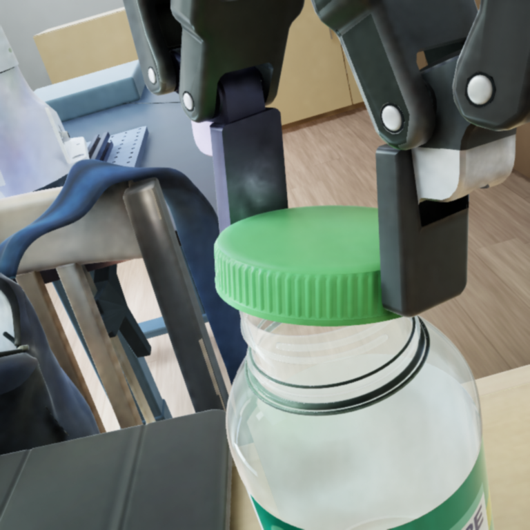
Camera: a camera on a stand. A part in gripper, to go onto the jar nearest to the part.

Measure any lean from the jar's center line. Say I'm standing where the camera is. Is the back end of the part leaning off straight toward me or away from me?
Away
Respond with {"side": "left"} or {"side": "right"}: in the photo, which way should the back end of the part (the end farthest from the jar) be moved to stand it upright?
{"side": "left"}
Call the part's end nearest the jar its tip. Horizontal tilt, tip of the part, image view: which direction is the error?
Left
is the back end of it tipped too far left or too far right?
right
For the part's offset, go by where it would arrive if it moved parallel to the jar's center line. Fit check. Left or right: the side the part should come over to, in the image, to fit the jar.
Left
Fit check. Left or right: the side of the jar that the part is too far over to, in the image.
Right
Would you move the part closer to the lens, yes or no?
No
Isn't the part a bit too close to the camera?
Yes
